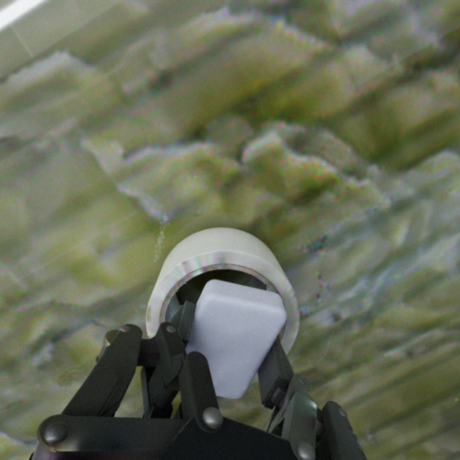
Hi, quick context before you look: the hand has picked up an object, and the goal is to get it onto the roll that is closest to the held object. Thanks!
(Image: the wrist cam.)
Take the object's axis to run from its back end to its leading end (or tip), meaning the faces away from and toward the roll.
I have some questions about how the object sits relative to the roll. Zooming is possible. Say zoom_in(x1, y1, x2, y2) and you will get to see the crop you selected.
zoom_in(90, 190, 340, 440)
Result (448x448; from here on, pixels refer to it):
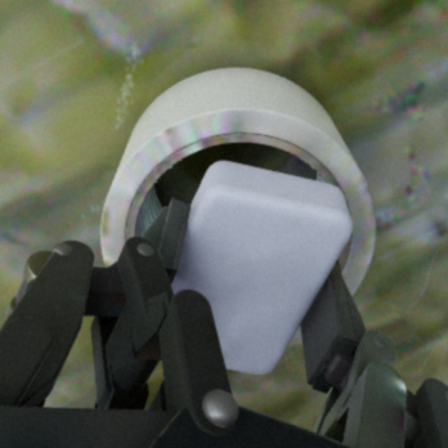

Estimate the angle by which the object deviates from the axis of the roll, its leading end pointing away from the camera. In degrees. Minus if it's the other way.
0

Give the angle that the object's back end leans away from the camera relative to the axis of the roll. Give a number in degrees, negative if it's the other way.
0

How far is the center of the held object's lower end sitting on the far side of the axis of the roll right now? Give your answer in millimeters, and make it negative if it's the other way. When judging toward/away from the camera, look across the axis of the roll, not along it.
1

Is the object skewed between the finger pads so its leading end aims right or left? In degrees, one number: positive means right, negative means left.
0

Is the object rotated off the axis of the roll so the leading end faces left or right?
right
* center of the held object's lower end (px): (243, 248)
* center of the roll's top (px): (240, 239)
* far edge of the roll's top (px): (249, 355)
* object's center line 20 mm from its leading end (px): (242, 283)
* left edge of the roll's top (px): (100, 252)
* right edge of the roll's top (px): (377, 227)
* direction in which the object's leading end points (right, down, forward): [0.00, -0.27, 0.96]
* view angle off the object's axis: 33°
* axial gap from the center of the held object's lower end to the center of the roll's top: 5 mm
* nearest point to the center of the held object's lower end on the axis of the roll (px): (240, 247)
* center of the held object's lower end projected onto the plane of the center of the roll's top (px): (242, 240)
